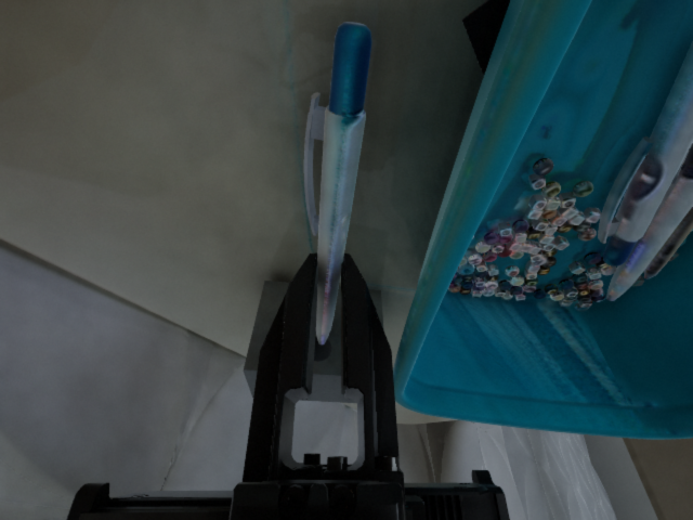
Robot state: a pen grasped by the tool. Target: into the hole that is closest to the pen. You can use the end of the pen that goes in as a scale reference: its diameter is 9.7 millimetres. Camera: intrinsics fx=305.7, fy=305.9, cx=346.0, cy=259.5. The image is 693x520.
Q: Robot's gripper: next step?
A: Swing the pen's back end 3° to the near side, pivoting on its leading end. Move the pen 2.7 mm to the near side. Then slide it straight in.
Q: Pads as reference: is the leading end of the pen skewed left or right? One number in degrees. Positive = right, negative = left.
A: -4
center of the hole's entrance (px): (318, 348)
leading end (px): (321, 342)
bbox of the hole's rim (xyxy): [305, 336, 331, 361]
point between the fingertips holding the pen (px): (329, 255)
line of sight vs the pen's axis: 29°
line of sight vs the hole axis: 25°
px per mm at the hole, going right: 1.8
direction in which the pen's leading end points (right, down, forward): [-0.11, 0.70, 0.71]
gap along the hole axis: 2.2 mm
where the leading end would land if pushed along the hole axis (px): (321, 344)
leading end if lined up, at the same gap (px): (318, 346)
